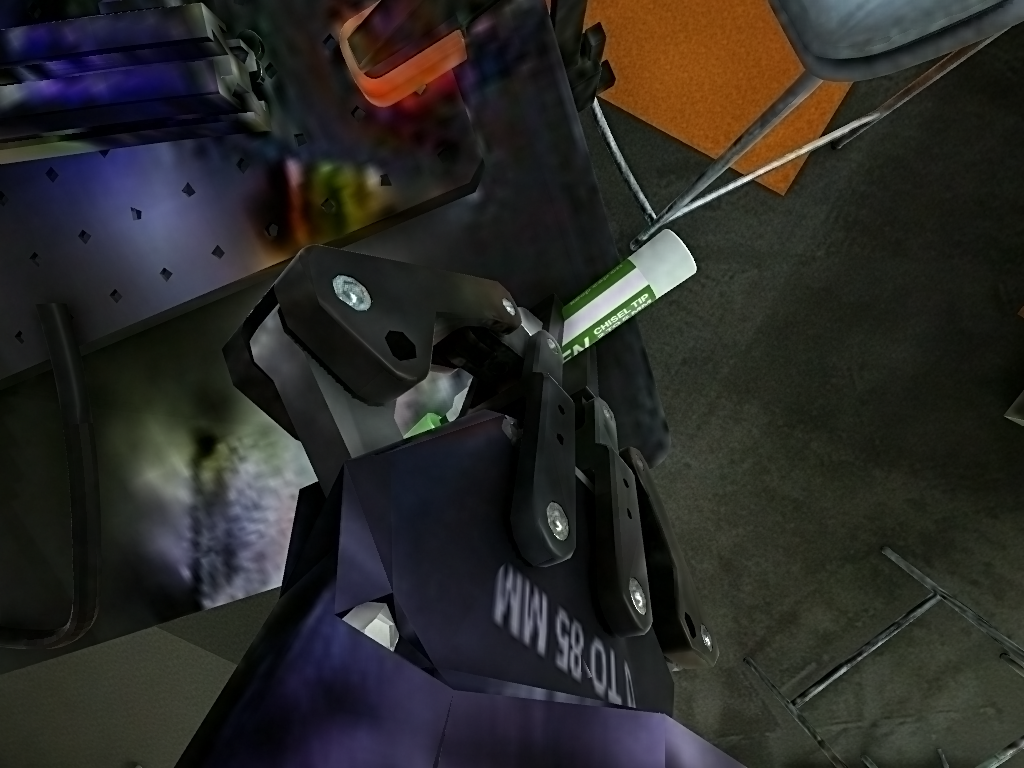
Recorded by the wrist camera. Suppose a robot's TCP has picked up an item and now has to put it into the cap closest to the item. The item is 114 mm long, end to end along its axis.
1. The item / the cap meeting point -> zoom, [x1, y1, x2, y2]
[380, 370, 480, 470]
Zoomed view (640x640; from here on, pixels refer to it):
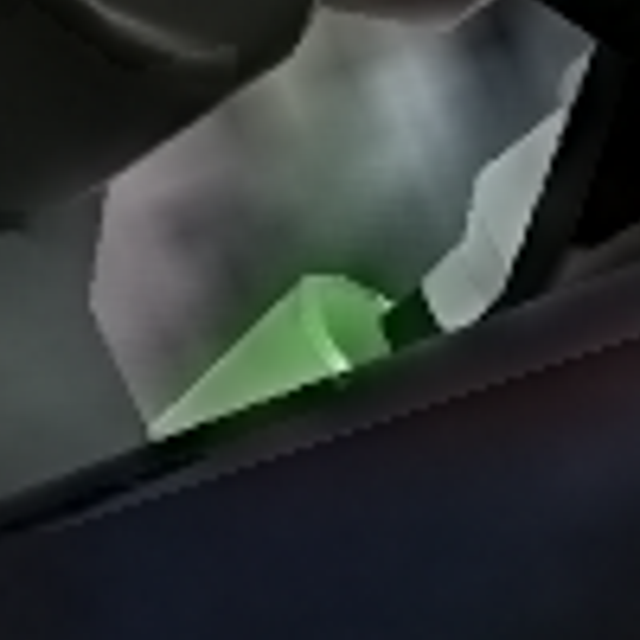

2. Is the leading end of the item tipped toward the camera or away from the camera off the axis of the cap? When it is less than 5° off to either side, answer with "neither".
away

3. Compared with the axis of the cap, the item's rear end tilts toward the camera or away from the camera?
toward

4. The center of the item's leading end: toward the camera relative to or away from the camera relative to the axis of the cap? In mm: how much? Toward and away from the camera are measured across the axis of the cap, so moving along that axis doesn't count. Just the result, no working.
toward, 5.1 mm

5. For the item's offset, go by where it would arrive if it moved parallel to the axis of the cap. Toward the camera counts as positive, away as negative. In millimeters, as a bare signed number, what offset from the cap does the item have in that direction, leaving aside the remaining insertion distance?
5.1

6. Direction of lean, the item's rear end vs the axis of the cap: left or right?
right

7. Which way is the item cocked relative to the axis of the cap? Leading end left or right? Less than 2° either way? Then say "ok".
left
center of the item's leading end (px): (402, 343)
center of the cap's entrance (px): (395, 360)
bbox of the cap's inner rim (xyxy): [321, 290, 467, 431]
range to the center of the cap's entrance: 17.3 cm
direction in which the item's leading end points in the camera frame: [-0.78, 0.56, 0.29]
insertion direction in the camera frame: [-0.69, 0.70, 0.17]
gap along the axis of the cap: 3.3 mm
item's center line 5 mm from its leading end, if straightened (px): (451, 292)
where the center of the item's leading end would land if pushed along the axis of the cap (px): (371, 375)
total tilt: 12°
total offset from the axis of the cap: 5.1 mm
